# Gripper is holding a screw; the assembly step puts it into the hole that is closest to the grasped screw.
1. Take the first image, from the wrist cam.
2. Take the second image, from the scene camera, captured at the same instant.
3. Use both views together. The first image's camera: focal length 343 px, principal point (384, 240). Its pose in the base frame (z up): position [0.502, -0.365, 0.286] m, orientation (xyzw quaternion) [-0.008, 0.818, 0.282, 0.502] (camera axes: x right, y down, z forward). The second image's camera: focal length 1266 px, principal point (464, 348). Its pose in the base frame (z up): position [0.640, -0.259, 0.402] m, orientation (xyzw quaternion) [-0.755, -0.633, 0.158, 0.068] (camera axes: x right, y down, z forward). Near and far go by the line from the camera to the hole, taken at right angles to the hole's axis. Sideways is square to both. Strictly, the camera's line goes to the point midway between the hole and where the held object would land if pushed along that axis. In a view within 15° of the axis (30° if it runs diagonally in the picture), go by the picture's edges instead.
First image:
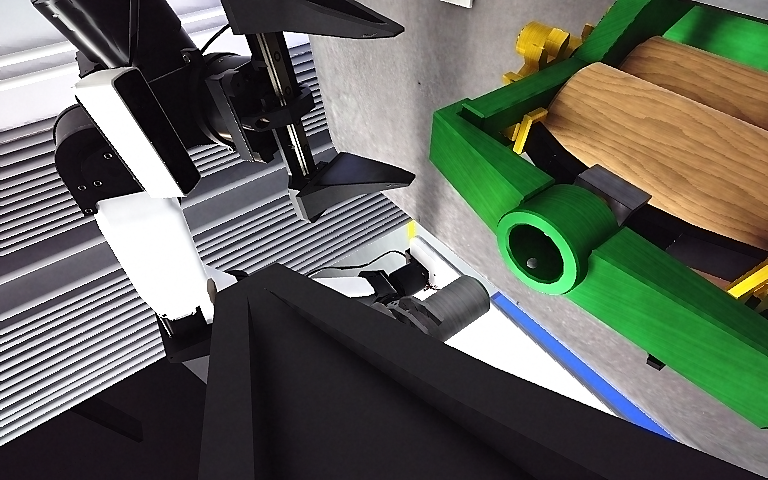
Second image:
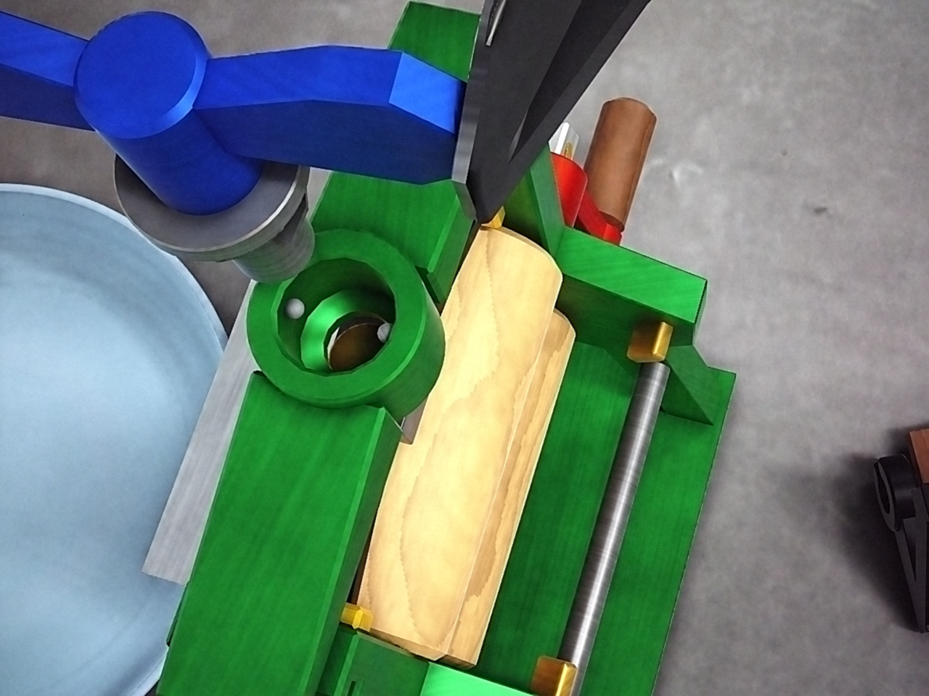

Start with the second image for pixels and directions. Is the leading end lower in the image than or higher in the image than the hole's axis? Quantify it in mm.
higher, 1.6 mm
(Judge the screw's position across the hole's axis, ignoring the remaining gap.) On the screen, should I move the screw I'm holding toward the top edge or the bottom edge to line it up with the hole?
bottom
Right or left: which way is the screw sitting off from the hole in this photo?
left
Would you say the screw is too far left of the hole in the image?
Yes
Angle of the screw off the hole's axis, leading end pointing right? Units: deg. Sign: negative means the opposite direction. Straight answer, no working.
-0.6
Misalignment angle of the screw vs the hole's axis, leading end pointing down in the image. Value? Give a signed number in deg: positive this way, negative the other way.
-1.2
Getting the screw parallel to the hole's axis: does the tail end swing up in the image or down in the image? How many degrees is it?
up, 1.2°
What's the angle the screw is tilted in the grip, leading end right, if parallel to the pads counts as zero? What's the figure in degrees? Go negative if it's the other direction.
-0.6
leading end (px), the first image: (478, 291)
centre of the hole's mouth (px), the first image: (532, 253)
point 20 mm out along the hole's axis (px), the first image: (485, 286)
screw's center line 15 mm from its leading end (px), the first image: (435, 319)
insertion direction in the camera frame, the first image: [0.82, -0.45, 0.34]
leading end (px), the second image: (277, 247)
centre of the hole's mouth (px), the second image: (335, 313)
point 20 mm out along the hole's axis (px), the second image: (301, 268)
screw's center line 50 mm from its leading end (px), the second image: (144, 80)
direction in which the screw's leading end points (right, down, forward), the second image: [0.14, 0.28, 0.95]
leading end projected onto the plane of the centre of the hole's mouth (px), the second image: (320, 304)
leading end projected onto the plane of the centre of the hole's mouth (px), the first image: (537, 250)
